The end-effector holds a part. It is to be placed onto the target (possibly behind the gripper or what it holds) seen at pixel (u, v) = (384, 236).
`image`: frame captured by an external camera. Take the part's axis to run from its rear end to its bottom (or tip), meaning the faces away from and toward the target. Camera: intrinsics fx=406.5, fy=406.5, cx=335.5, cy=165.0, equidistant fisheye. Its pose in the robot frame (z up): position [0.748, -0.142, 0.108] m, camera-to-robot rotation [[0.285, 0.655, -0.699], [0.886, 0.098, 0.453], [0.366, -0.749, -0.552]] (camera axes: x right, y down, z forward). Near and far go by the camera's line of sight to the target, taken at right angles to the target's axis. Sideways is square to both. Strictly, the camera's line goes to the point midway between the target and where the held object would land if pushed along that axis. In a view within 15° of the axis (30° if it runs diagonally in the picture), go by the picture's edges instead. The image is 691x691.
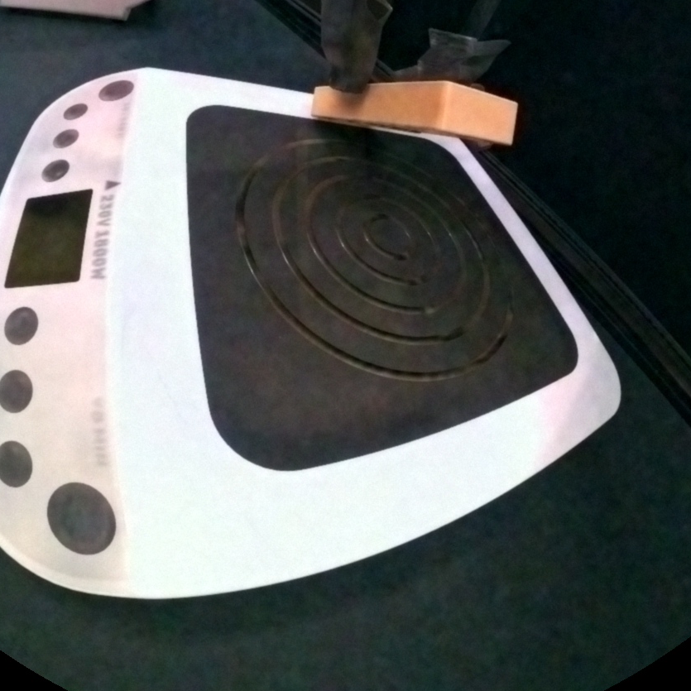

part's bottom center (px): x=391, y=128
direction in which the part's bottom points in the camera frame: [-0.16, 0.98, 0.09]
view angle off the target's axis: 51.2°
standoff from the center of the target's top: 20.5 mm
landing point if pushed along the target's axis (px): x=364, y=178

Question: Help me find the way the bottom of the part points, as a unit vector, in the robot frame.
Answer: [0.54, 0.00, -0.84]

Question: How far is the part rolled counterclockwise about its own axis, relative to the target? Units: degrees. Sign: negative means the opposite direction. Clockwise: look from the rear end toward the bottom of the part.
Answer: -0.5

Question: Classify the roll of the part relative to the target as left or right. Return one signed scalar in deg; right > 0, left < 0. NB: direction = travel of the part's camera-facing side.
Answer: -0.5

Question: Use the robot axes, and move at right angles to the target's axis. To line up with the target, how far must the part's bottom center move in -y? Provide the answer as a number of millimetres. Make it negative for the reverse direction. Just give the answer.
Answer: 2.9

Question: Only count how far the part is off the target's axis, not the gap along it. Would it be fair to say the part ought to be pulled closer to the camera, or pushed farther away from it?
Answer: pulled

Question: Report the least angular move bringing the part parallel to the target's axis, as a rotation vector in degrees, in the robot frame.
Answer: [0, 32, 0]

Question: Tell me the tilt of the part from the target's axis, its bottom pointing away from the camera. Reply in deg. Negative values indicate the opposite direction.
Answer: -25.3

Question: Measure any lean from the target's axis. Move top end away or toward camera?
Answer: toward

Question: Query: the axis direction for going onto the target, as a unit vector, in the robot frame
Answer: [0.00, 0.00, -1.00]

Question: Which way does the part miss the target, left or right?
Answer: left

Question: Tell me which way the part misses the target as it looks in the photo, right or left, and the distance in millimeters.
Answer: Left, 14.6 millimeters

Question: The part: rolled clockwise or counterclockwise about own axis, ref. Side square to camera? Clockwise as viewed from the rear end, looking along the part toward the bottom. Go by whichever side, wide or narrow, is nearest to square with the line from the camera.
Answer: counterclockwise
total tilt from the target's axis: 32.4°
